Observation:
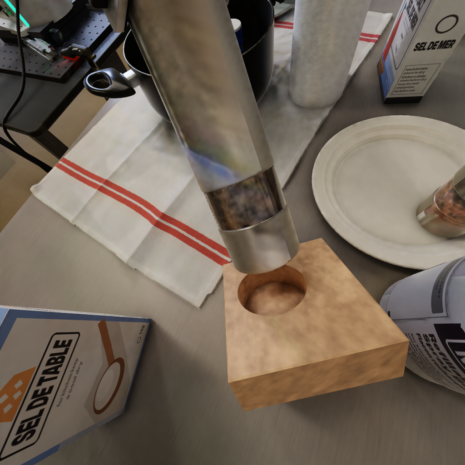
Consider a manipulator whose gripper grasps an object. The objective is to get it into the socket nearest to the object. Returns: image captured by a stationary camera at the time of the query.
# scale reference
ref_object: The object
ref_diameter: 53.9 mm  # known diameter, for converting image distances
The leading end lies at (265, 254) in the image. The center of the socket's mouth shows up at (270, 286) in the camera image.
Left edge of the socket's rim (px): (237, 294)
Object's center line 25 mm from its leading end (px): (255, 226)
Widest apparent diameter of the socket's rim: 70 px
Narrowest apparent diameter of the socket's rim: 50 px
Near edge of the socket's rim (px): (277, 314)
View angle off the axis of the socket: 46°
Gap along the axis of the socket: 27.3 mm
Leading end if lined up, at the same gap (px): (263, 261)
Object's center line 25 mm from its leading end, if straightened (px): (259, 227)
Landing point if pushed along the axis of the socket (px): (272, 279)

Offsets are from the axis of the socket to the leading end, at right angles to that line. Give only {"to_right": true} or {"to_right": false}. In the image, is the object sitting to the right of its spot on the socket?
{"to_right": true}

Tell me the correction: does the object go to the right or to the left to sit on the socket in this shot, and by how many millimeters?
To the left, 2.9 millimeters

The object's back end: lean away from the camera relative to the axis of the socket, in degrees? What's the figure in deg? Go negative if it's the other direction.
9

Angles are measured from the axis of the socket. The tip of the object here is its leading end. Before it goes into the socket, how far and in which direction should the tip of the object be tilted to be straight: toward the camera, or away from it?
9° away from the camera

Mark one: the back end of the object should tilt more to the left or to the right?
right

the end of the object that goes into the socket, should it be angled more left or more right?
left

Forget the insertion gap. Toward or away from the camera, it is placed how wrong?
Too far away from the camera

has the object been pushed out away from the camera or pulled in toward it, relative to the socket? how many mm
pushed out away from the camera, 7.7 mm
